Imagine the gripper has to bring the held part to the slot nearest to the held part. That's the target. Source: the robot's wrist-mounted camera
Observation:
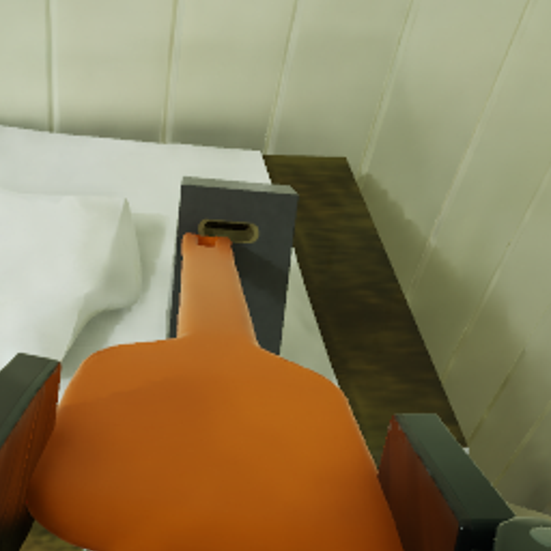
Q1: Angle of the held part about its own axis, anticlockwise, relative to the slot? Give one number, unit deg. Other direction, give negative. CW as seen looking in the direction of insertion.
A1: -0.9

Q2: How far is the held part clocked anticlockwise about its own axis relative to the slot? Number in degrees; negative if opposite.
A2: -0.9

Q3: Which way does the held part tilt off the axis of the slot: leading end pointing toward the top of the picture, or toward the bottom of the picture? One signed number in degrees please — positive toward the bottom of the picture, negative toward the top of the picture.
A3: 0.8

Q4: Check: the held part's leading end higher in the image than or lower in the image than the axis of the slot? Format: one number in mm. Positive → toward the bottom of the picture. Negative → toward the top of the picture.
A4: 4

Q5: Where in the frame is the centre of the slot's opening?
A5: [228, 231]

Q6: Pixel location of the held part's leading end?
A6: [206, 241]

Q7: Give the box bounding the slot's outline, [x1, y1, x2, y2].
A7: [203, 221, 253, 241]

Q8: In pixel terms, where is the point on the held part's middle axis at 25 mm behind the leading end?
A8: [207, 251]

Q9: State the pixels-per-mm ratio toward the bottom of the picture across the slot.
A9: 2.2

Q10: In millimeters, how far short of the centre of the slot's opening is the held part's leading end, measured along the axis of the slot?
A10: Hard to tell when looking along the axis: probably 0 to 25 mm. A side view would help.

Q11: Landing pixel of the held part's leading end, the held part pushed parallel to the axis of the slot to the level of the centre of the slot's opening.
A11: [206, 240]
